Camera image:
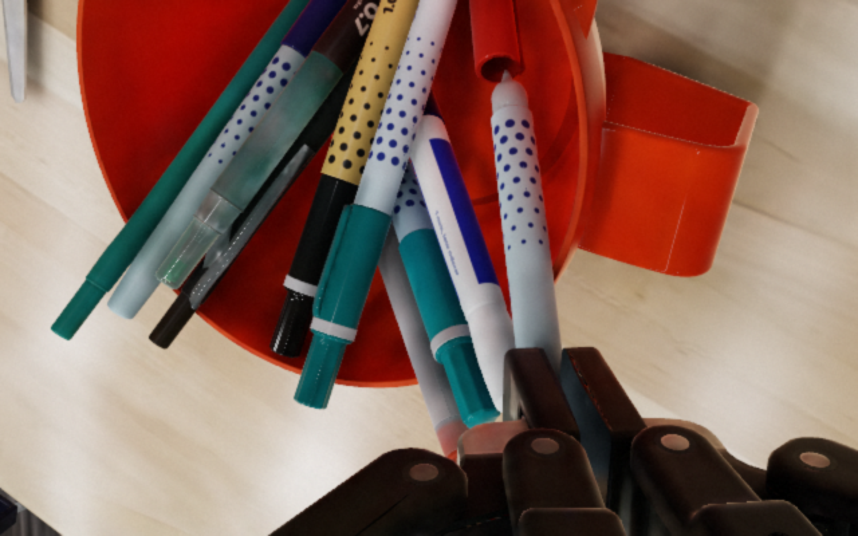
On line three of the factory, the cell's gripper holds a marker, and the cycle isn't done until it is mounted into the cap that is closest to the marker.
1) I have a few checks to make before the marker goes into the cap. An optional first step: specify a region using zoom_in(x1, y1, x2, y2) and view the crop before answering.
zoom_in(440, 40, 610, 210)
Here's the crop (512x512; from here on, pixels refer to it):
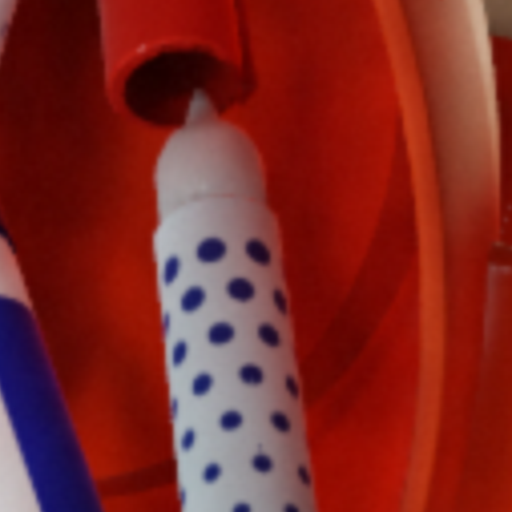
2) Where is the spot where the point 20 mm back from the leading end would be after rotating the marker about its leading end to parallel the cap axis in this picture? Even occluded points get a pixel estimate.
(222, 285)
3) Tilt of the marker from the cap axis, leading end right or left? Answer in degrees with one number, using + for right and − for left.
0
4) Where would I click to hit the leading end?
(199, 92)
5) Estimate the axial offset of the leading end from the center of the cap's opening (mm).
0.9
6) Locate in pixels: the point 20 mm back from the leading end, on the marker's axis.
(222, 285)
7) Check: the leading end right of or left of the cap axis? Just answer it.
right
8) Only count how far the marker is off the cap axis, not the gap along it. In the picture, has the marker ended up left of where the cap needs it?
No
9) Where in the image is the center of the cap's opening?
(178, 88)
